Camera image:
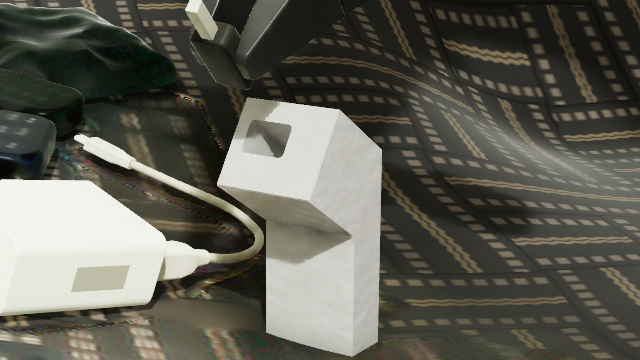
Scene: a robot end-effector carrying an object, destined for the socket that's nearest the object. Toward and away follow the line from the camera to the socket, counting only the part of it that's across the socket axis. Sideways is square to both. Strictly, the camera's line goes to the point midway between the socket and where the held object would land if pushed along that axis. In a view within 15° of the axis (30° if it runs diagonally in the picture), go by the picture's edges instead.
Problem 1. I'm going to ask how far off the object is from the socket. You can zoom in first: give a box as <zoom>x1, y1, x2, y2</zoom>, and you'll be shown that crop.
<zoom>60, 0, 330, 270</zoom>
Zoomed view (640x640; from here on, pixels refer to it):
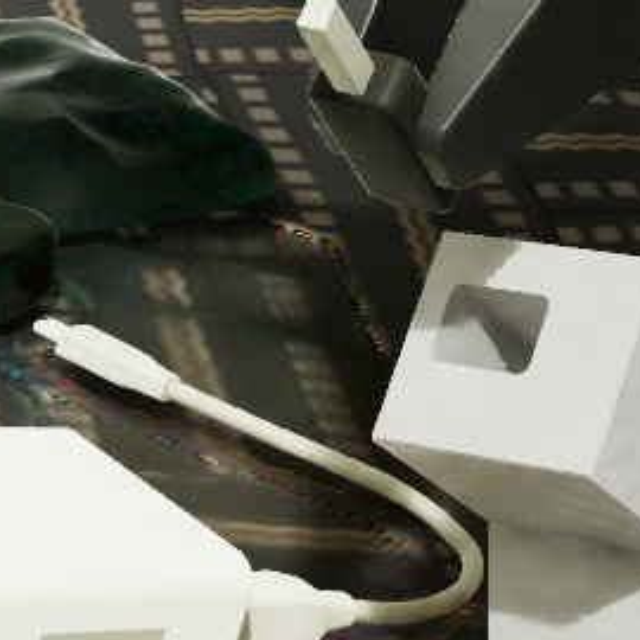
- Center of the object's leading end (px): (422, 184)
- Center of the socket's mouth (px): (489, 328)
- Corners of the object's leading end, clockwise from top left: (392, 150), (475, 167), (453, 219), (370, 201)
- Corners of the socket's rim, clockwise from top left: (454, 282), (552, 296), (526, 376), (427, 360)
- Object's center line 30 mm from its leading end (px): (338, 43)
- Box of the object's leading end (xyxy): [370, 150, 475, 219]
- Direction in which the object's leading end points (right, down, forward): [0.24, 0.43, 0.87]
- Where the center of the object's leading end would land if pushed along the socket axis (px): (507, 257)
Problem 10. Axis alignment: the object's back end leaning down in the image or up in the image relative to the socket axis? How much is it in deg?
Up, 10.3 deg
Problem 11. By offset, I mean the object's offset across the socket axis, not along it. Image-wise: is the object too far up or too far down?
Too far up
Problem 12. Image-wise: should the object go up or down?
Down
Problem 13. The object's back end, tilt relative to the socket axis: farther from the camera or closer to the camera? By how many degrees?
Closer, 6.7 deg
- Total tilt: 12.3 deg
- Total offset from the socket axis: 9.3 mm
